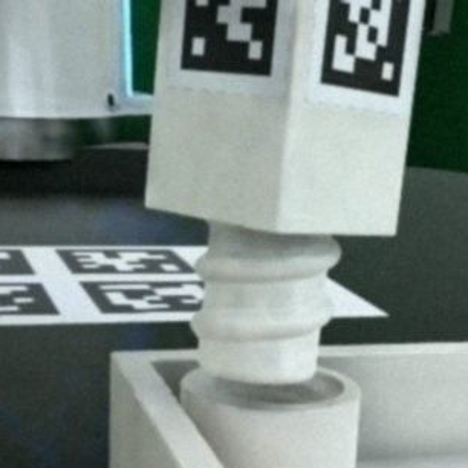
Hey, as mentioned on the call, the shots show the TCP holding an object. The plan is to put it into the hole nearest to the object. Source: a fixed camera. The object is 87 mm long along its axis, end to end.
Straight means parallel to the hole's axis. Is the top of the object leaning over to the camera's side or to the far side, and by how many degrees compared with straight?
To the far side, 5 degrees.
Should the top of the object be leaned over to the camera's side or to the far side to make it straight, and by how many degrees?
To the camera's side, 5 degrees.
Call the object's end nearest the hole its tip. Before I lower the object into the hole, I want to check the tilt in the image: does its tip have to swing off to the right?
Yes
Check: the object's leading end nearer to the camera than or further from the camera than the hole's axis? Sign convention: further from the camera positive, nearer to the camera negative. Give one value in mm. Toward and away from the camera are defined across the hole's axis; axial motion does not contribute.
-10.7
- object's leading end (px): (255, 372)
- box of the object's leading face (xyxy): [197, 359, 314, 386]
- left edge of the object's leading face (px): (196, 366)
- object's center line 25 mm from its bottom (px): (271, 226)
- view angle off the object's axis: 78°
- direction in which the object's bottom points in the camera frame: [-0.12, 0.97, 0.21]
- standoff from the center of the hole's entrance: 5.1 mm
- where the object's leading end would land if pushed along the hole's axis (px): (254, 401)
